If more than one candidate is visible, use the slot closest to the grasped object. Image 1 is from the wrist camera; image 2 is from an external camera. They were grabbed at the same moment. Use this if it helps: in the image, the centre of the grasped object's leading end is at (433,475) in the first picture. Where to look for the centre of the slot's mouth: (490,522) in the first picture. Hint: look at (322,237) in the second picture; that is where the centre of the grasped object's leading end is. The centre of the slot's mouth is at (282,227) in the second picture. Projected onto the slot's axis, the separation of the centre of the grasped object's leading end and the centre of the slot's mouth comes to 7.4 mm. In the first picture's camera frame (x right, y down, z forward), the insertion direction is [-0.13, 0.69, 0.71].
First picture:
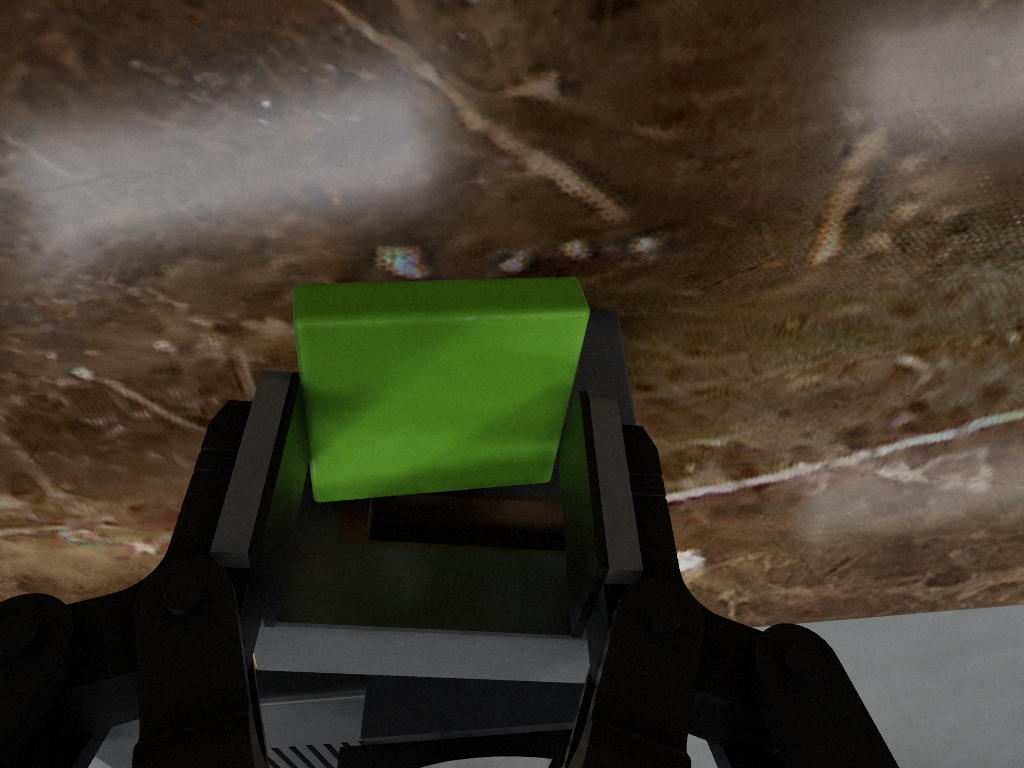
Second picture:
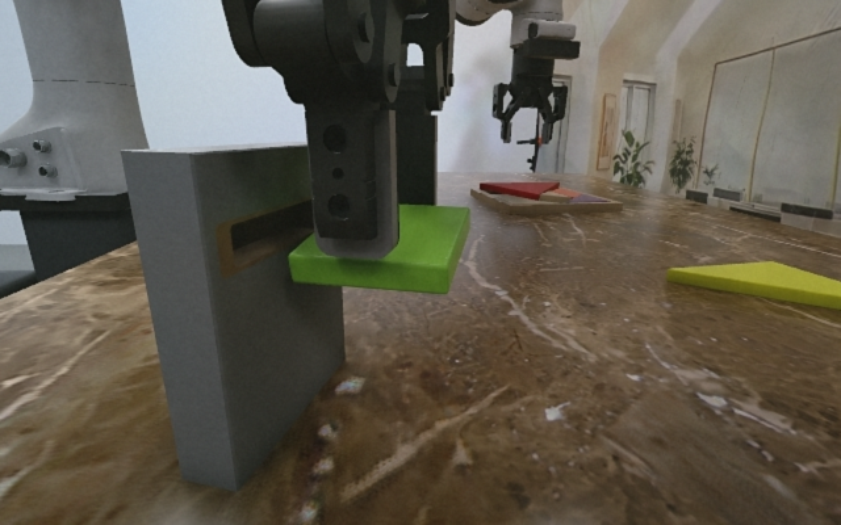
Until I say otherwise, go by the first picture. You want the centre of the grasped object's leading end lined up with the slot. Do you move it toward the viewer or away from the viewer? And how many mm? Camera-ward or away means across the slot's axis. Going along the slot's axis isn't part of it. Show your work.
The first picture: leading end at (433,475), slot at (490,522)
The second picture: leading end at (322,237), slot at (282,227)
Let g be the gap along the axis, d the offset away from the first picture's camera, and s the offset to the right in the first picture
s ≈ -13.1 mm
In the first picture it looks 7.3 mm out along the axis: 0.57 g + 0.82 d + 0.06 s = 7.3
In the second picture it looks 13.3 mm out along the axis: 0.86 g + 0.08 d - 0.5 s = 13.3
Solving: g = 7.4 mm, d = 4.7 mm
So: toward, 4.7 mm

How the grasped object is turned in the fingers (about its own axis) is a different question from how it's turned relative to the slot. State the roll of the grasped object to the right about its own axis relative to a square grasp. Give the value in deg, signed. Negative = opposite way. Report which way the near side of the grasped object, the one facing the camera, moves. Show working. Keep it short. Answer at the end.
Across its leading end, its midline runs from (313,485) to (546,465)
Square in the fingers, that would run from (314,468) to (548,482)
So it's rolled about 10° to the right
So: +10

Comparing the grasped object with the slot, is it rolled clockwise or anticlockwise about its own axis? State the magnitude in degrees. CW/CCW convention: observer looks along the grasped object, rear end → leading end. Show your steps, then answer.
Across its leading end, its midline runs from (313,485) to (546,465)
Matched to the slot, that would run from (314,468) to (549,482)
So it's rolled about 10° anticlockwise
So: anticlockwise, 10°

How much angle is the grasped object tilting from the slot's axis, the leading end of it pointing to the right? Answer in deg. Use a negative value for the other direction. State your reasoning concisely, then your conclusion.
Leading end at (433,475)
30 mm back along its center line: (441,374)
If it were straight, that would be at (442,373)
The difference has a component of 1.3 px to the left
At about 5.58 px/mm, that's 1.3 / 5.58 = 0.2 mm
Its rear end leans asin(0.2 / 30) = 0° that way
So: 0

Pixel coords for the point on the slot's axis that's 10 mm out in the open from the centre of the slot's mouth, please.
(495,494)

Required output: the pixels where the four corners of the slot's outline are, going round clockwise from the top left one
(371,491), (605,506), (611,553), (365,539)

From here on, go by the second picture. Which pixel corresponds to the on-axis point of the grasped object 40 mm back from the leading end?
(435,244)

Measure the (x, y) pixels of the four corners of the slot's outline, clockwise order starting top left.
(229,225), (317,197), (319,228), (235,268)

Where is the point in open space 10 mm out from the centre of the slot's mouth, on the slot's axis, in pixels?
(311,229)

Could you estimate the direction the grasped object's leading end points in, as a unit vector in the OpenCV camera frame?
[-0.97, -0.07, 0.22]

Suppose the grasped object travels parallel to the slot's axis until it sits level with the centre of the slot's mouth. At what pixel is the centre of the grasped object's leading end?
(303,235)

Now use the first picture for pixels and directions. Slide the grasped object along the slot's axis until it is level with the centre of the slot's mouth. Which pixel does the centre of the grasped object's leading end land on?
(431,496)
